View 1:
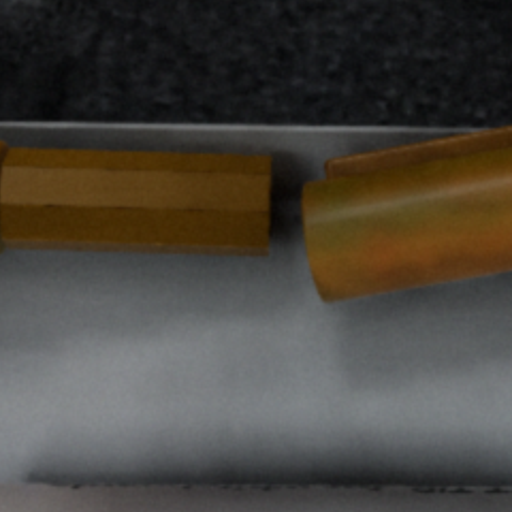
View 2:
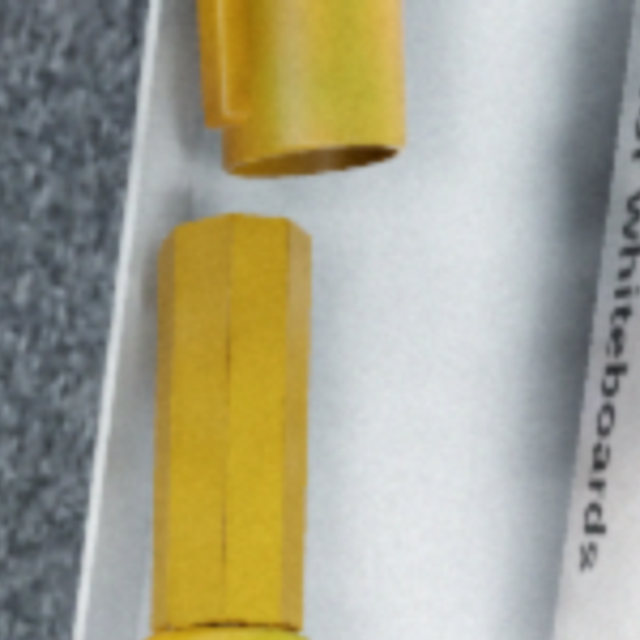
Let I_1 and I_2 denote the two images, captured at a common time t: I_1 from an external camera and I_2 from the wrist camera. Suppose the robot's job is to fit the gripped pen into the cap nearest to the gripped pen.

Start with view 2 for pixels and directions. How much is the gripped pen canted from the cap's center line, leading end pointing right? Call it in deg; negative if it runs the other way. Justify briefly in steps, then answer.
Leading end at (235, 242)
30 mm back along its center line: (227, 571)
If it were straight, that would be at (246, 574)
The difference has a component of 16.8 px left
At about 10.83 px/mm, that's 16.8 / 10.83 = 1.6 mm
Its back end leans asin(1.6 / 30) = 3° that way, so its leading end points right
So: 3
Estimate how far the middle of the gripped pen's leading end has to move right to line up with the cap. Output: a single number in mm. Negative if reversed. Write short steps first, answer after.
Leading end at (235, 242), cap at (313, 162)
Gap along the axis ≈ 6.0 mm
Pushed straight in, it lands at (232, 171)
Its miss has a component of 81.8 px left
Scale that way ≈ 11.38 px/mm
Offset = 81.8 / 11.38 = 7.2 mm
So: 7.2
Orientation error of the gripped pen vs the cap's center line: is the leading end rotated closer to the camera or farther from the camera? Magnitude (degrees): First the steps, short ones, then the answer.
If it were straight, the gripped pen would be seen about 84° from end-on
It's seen about 70° from end-on
Its back end leans 84 - 70 = 14° closer to the camera, so its leading end points farther from the camera
So: Farther, 14 degrees
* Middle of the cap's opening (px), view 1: (315, 243)
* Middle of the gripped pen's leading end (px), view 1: (270, 206)
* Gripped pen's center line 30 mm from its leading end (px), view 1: (49, 199)
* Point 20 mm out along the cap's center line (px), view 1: (171, 266)
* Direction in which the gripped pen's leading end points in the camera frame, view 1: [1.00, 0.03, 0.00]
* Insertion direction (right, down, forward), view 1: [0.97, -0.17, -0.16]
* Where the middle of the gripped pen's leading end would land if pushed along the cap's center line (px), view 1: (313, 199)
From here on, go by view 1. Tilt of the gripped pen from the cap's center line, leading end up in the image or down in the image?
Down
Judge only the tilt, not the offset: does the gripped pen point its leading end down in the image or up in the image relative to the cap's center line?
Down
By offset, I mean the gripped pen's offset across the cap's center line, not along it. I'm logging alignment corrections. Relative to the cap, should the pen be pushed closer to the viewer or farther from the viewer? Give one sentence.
It should be pushed closer to the viewer.
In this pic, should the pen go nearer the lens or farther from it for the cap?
Nearer
